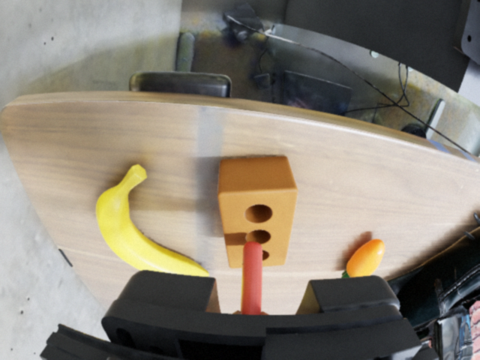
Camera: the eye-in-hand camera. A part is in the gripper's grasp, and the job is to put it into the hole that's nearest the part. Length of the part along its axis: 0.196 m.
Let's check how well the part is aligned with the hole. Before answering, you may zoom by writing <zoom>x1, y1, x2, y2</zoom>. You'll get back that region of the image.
<zoom>190, 180, 320, 310</zoom>
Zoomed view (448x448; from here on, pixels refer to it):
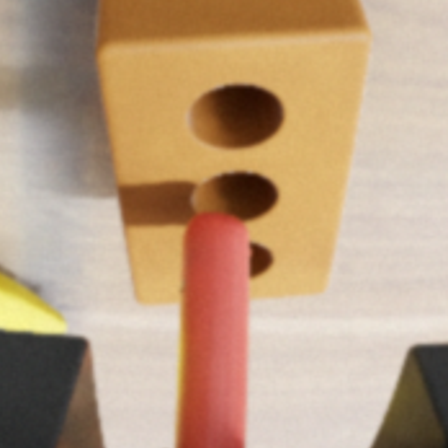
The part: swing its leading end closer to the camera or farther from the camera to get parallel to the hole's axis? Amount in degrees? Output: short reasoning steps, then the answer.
If it were straight, the part would be seen about 55° from end-on
It's seen about 55° from end-on
Its tail end leans 55 - 55 = 0°
Final answer: 0 deg
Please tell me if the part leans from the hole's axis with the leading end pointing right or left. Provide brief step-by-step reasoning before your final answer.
Leading end at (216, 221)
30 mm back along its center line: (202, 338)
If it were straight, that would be at (225, 337)
The difference has a component of 22.8 px left
At about 4.88 px/mm, that's 22.8 / 4.88 = 4.7 mm
Its tail end leans asin(4.7 / 30) = 9° that way, so its leading end points right
Final answer: right
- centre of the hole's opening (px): (234, 198)
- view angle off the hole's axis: 53 deg
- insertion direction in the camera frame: [-0.03, -0.63, 0.77]
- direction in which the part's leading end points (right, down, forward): [0.13, -0.64, 0.76]
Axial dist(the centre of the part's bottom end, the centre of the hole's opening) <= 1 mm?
no
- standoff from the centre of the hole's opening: 5.9 mm
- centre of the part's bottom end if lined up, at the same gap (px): (236, 219)
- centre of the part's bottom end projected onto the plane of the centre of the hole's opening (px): (214, 200)
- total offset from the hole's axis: 4.6 mm
